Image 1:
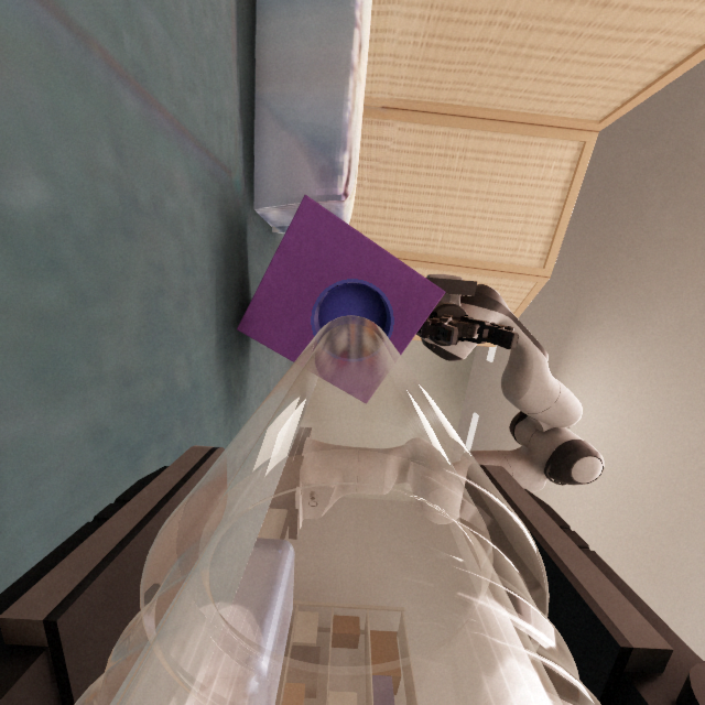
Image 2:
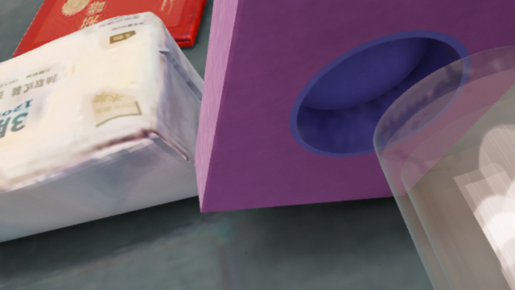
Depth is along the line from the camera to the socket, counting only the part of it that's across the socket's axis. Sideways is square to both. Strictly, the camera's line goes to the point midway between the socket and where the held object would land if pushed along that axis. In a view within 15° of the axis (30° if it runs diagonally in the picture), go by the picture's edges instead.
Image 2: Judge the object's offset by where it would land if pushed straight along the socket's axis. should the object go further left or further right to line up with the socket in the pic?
further left

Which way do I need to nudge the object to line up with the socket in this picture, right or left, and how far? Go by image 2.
Left, 24 mm

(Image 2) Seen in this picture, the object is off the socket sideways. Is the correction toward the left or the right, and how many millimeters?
Toward the left, 24 mm
